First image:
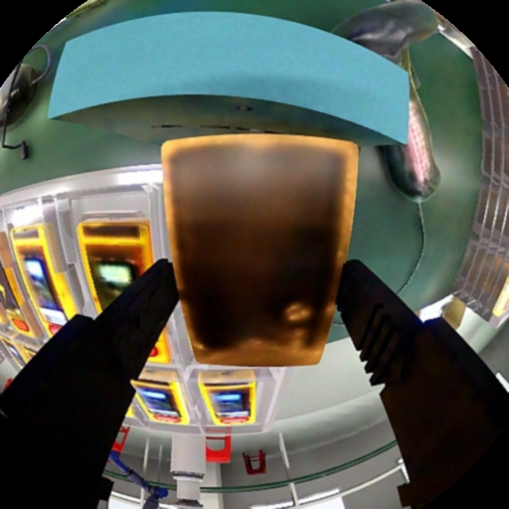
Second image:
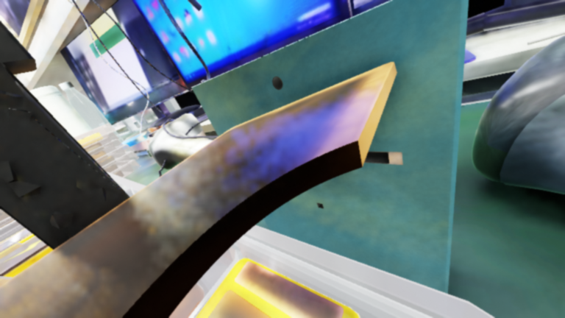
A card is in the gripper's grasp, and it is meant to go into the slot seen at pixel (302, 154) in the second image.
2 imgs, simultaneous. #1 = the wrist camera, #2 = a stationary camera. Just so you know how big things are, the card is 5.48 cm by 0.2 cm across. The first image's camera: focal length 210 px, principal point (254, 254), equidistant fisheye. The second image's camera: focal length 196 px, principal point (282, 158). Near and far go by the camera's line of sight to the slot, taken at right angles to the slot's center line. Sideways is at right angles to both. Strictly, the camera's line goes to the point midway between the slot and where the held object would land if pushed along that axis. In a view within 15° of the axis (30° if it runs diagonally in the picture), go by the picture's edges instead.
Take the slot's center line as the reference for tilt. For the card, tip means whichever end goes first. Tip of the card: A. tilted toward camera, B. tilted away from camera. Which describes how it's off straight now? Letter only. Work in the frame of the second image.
B
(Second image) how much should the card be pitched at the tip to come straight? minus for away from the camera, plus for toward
+5°
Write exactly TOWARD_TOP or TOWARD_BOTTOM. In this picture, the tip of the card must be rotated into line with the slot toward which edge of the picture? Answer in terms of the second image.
TOWARD_BOTTOM
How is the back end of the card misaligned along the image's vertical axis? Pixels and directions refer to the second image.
Tilted down
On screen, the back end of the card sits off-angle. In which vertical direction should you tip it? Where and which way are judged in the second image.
Up
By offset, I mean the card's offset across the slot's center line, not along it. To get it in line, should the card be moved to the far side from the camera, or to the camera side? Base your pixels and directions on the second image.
To the far side from the camera, 14.1 mm.
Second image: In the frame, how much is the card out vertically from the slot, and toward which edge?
13.9 mm, toward the top edge
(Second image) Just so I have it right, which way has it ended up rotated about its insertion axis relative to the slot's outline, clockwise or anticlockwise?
Anticlockwise
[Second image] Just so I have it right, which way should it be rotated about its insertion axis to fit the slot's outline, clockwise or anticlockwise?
Clockwise
